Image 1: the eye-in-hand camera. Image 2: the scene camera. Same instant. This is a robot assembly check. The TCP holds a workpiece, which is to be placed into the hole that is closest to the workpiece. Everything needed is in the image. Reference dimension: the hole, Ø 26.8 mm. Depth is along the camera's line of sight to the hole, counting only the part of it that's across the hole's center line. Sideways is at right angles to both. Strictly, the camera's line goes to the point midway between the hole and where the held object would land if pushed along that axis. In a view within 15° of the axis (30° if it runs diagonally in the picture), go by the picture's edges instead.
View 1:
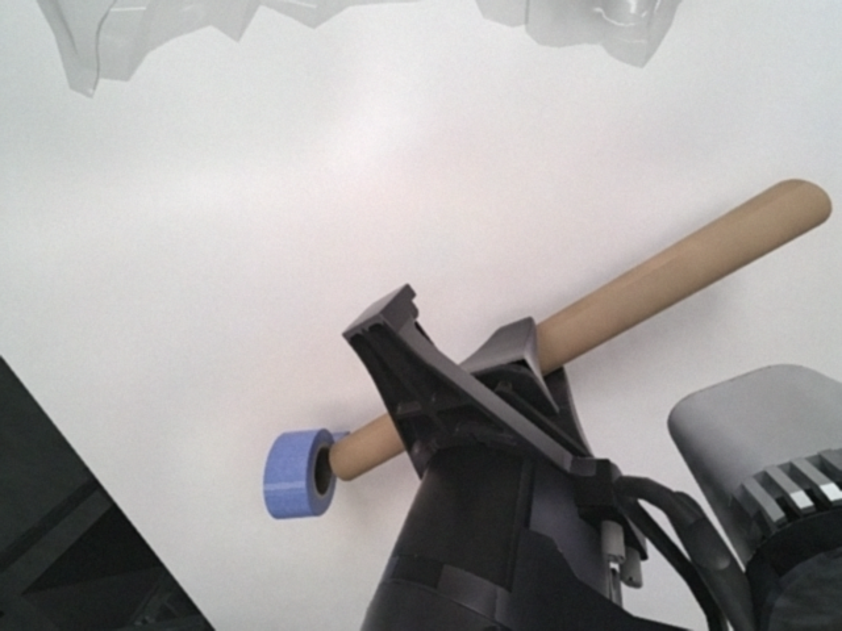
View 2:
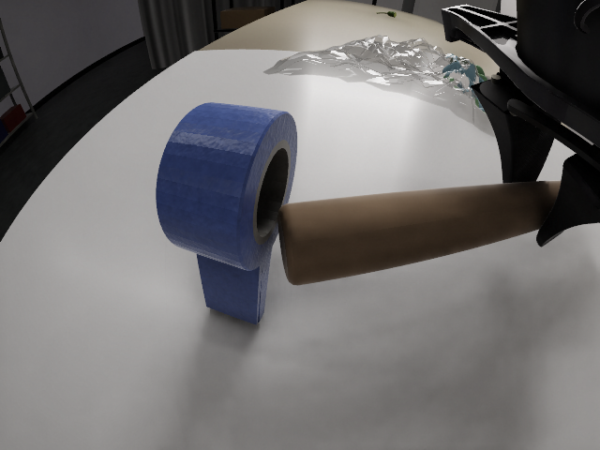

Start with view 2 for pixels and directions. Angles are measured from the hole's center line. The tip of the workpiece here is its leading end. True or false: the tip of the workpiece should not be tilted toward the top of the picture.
False
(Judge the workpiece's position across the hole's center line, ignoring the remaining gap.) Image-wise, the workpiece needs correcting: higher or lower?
Higher
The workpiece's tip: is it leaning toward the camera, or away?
toward
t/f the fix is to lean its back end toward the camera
true
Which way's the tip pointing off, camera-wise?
Toward the camera.
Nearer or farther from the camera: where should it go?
nearer
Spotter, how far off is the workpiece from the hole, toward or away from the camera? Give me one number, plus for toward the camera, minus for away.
-5.7 mm
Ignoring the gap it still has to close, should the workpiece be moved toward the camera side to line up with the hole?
Yes
